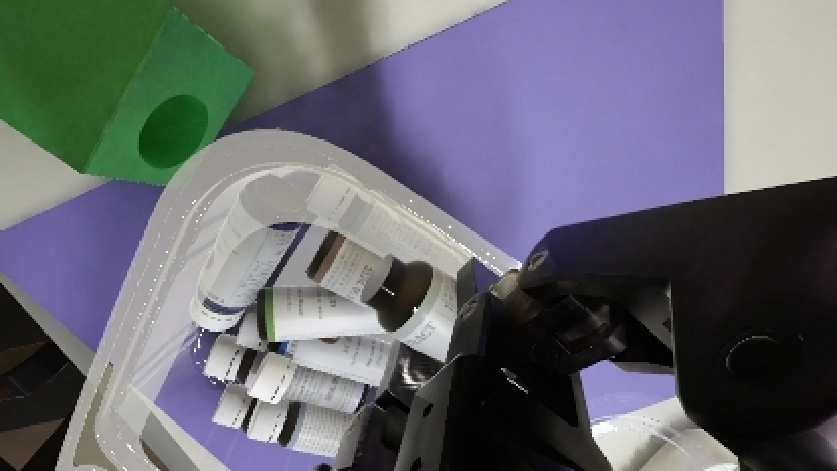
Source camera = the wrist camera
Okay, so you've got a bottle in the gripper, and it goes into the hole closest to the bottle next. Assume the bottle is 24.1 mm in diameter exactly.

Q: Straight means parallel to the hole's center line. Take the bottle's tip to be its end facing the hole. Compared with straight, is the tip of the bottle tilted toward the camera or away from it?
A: The tip is tilted 20° toward the camera.
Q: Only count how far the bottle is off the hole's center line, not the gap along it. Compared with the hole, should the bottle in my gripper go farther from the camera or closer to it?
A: It should go farther from the camera.
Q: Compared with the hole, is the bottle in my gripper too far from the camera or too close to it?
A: It's too close to the camera.
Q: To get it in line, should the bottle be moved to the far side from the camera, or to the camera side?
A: To the far side from the camera, 13.6 mm.
